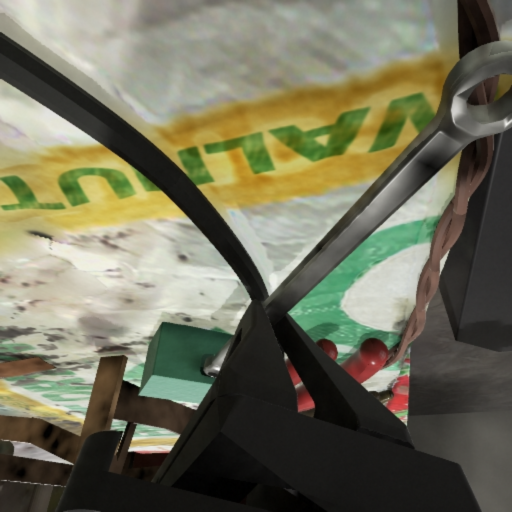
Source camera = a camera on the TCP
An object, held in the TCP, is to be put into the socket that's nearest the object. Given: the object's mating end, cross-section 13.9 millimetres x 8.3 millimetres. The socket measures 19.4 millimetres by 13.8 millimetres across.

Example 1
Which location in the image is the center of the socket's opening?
x=216, y=366
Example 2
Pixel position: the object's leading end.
x=212, y=371
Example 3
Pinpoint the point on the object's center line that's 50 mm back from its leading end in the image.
x=245, y=337
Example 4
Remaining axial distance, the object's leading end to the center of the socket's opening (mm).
2.6 mm
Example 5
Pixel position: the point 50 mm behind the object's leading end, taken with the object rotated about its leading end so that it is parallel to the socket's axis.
x=246, y=339
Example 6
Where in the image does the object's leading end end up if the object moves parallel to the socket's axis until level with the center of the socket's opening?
x=211, y=372
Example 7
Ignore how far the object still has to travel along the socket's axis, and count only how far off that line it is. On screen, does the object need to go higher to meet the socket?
Yes
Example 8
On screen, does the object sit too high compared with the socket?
No
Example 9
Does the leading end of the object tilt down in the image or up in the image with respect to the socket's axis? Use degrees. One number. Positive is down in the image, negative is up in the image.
1.1
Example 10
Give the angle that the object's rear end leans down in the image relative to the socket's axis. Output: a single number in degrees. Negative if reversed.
-1.1
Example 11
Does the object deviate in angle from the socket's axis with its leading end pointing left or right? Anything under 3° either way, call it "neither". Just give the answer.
neither
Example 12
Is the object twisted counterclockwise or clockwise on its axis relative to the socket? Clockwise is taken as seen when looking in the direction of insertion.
clockwise
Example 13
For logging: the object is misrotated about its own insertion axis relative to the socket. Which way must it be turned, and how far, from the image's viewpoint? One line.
counterclockwise 9.5 degrees
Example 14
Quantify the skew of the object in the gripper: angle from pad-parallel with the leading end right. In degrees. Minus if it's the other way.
0.0
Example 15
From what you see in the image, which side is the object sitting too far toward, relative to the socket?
The left
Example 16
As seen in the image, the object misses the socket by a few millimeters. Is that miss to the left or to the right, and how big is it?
To the left, 3.1 mm
